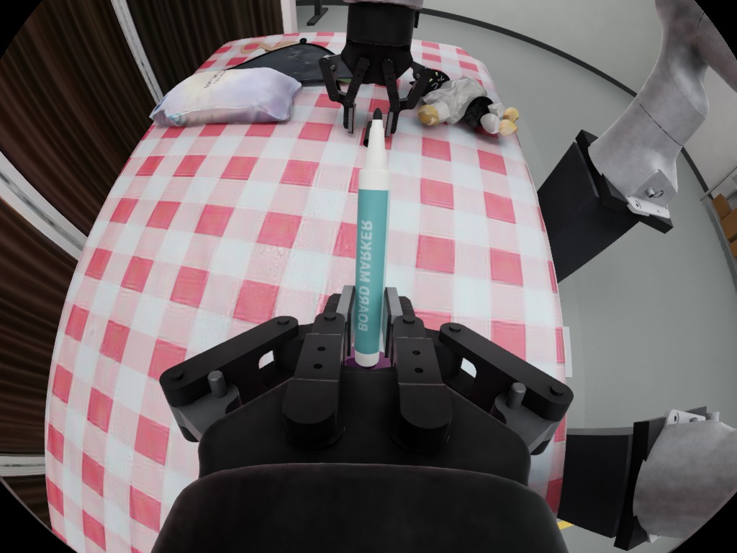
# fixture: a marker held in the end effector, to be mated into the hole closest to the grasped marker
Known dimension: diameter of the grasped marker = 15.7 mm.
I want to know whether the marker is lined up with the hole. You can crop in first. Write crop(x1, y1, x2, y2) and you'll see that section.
crop(300, 250, 430, 380)
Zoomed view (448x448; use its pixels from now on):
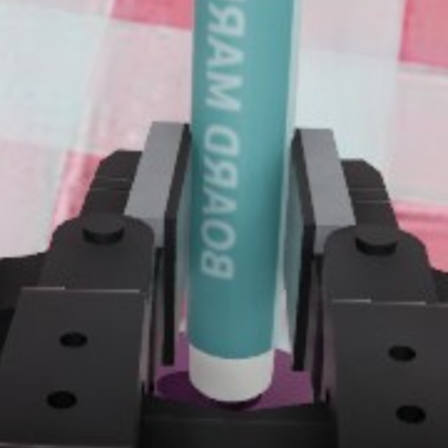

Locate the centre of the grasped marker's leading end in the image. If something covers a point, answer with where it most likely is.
(230, 380)

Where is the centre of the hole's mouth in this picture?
(208, 390)

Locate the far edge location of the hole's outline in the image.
(211, 371)

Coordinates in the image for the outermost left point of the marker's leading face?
(189, 377)

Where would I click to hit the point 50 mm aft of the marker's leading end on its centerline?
(243, 107)

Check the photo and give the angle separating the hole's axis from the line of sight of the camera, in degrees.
68°

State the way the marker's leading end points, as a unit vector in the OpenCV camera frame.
[-0.04, 0.94, 0.33]

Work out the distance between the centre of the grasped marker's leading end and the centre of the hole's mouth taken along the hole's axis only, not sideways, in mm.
3.4 mm

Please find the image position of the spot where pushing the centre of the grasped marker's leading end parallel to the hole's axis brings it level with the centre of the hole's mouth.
(228, 398)

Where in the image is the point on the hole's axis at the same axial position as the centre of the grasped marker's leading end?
(210, 372)

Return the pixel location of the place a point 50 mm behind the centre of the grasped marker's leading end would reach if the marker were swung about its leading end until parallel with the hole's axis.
(267, 91)

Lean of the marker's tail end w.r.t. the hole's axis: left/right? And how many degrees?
left, 4°

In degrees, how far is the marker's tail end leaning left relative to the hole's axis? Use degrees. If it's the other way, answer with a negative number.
4

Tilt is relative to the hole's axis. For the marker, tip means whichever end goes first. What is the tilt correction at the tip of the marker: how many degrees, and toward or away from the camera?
14° toward the camera

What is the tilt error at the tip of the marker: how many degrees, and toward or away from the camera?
14° away from the camera

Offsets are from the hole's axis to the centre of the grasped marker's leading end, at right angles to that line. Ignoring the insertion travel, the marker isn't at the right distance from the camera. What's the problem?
It's too close to the camera.

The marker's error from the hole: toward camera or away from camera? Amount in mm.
Toward camera, 2.6 mm.
